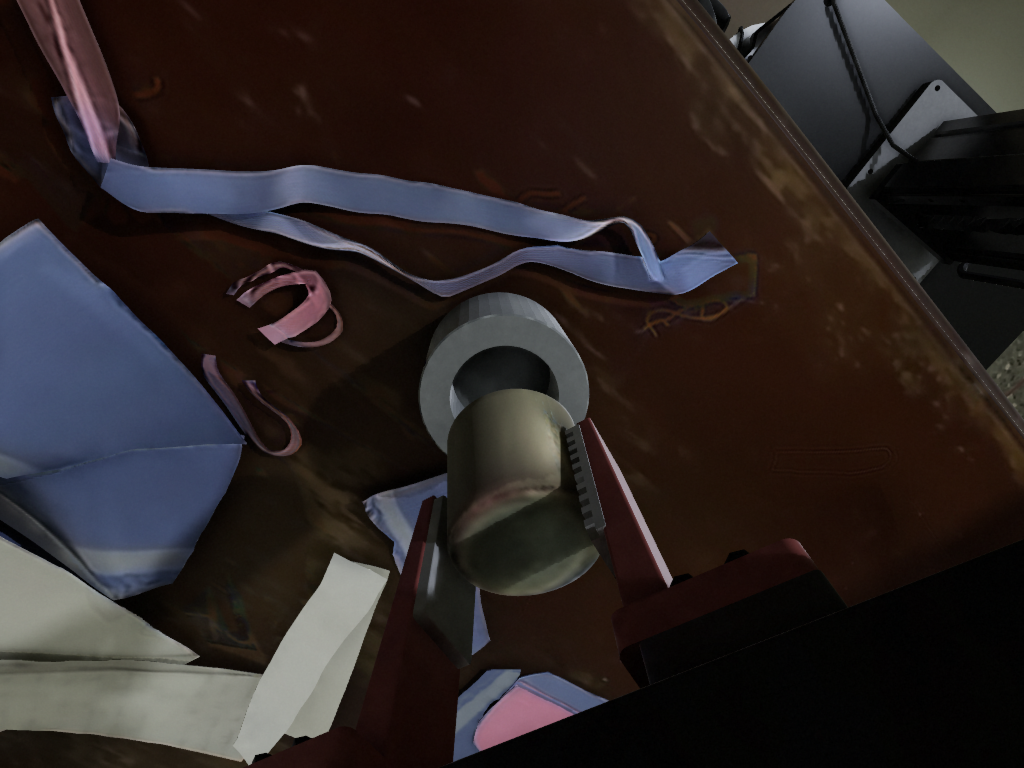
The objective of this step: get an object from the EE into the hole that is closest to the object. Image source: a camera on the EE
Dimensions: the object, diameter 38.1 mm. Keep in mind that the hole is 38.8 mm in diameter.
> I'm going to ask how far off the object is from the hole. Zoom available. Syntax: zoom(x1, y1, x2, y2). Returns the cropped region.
zoom(370, 310, 690, 630)
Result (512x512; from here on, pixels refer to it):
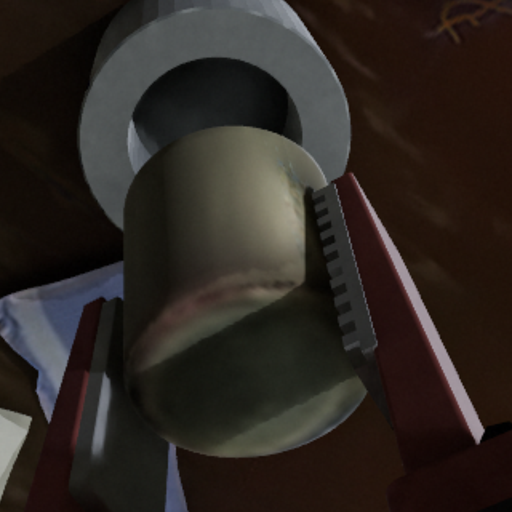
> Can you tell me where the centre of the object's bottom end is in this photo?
(226, 208)
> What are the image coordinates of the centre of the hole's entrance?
(215, 141)
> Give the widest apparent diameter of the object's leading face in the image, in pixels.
205 px
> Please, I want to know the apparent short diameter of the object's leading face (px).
162 px
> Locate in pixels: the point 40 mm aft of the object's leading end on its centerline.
(252, 373)
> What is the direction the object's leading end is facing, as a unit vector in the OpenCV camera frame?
[-0.10, -0.53, 0.84]
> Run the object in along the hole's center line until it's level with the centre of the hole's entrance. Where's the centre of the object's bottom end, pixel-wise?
(216, 143)
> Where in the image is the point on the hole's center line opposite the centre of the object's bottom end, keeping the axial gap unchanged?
(225, 205)
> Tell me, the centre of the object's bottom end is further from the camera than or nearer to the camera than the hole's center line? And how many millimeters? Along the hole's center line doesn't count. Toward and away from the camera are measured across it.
Further, 1 mm
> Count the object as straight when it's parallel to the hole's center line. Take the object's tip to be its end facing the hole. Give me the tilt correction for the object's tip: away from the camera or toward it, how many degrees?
Away from the camera, 13.3°
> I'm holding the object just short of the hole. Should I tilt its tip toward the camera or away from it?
Away from the camera.
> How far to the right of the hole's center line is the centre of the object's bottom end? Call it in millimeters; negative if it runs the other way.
0
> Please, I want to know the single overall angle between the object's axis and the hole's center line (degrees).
13.3°
